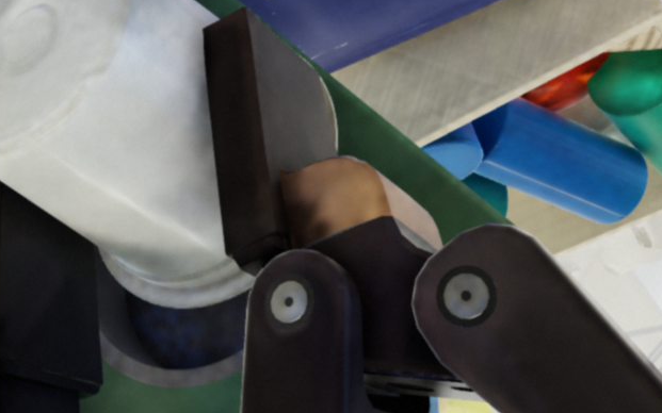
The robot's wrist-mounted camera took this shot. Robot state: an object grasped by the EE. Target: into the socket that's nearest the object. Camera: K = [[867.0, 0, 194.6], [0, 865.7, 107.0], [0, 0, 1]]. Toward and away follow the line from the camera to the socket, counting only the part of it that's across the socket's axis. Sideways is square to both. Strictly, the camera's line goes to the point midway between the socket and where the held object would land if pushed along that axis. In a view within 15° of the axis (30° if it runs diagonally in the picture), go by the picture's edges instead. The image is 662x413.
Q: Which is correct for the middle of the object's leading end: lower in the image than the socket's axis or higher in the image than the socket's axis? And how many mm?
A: 10.9 mm higher
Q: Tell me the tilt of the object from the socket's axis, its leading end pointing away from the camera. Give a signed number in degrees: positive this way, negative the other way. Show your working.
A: Leading end at [206, 166]
30 mm back along its center line: [96, 86]
If it were straight, that would be at [107, 86]
The difference has a component of 9.0 px further from the camera
At about 4.55 px/mm, that's 9.0 / 4.55 = 2.0 mm
Its back end leans asin(2.0 / 30) = 4° that way, so its leading end points nearer to the camera
So: -4
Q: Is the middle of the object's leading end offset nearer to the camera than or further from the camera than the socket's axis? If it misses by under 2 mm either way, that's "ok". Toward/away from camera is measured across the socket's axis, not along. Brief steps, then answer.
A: Leading end at [206, 166], socket at [191, 230]
Gap along the axis ≈ 13.4 mm
Pushed straight in, it lands at [241, 194]
Its miss has a component of 19.5 px nearer to the camera
Scale that way ≈ 4.32 px/mm
Offset = 19.5 / 4.32 = 4.5 mm
So: nearer
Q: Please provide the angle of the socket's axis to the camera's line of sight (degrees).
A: 37
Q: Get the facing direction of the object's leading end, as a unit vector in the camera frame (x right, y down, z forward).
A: [0.56, 0.45, 0.70]
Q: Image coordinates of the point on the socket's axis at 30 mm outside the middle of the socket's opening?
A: [98, 167]
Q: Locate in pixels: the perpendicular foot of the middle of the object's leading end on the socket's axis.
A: [153, 204]
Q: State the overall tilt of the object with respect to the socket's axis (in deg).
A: 4
